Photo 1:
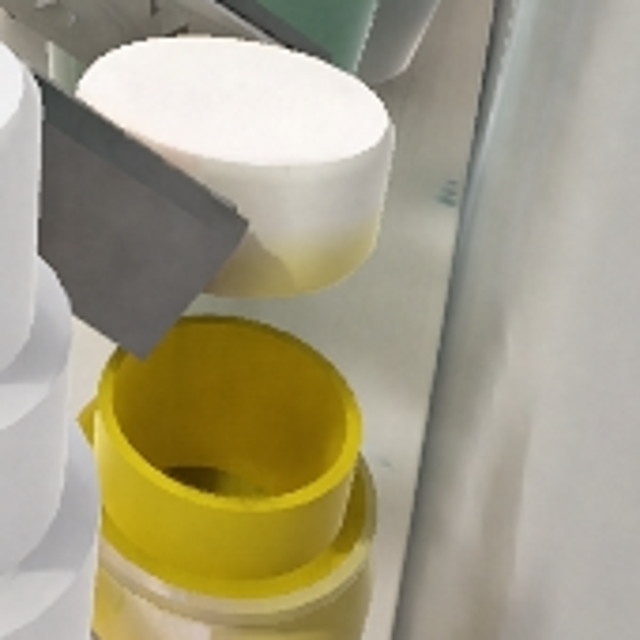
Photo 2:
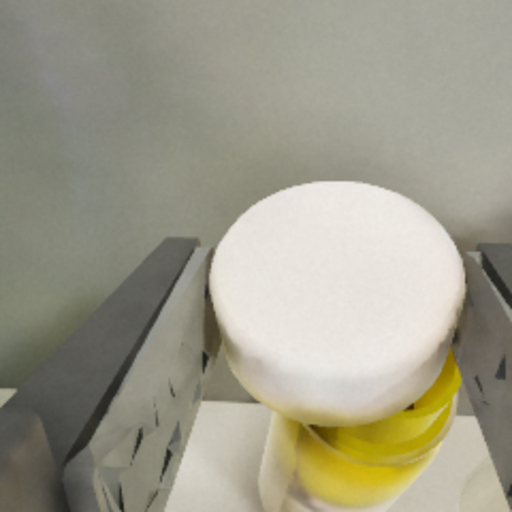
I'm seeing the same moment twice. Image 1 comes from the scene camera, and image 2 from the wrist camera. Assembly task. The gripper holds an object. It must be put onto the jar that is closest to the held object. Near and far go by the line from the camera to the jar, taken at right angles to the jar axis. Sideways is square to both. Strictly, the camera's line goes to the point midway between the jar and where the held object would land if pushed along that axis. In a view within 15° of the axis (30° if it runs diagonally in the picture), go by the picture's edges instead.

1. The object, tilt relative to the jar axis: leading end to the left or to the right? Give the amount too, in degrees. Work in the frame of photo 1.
1° left
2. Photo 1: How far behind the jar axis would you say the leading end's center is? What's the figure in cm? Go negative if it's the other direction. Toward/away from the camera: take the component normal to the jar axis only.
+1.30
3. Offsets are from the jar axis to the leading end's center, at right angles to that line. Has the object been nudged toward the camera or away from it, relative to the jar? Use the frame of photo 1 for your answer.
Away from it
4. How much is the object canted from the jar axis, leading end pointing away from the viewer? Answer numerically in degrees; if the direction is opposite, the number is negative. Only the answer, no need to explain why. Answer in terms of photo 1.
-10
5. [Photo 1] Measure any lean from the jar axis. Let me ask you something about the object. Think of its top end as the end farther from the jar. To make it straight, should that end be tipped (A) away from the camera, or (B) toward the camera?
B
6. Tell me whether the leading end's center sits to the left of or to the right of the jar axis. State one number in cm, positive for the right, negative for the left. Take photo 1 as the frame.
-0.39
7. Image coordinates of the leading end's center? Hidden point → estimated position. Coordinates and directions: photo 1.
(215, 216)
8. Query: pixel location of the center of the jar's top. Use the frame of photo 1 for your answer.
(227, 404)
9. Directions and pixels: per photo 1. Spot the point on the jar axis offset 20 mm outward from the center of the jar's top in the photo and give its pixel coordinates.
(251, 254)
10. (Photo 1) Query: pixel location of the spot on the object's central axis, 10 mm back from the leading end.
(229, 130)
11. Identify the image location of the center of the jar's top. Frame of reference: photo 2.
(391, 348)
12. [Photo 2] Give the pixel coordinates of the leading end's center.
(335, 325)
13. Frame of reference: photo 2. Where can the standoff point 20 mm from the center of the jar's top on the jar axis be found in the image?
(429, 274)
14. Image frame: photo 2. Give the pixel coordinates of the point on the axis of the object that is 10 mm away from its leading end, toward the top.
(337, 280)
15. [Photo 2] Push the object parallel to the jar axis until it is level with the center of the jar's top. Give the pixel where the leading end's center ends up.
(320, 371)
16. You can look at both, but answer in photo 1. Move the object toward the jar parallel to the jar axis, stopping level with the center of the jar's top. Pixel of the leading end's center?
(202, 310)
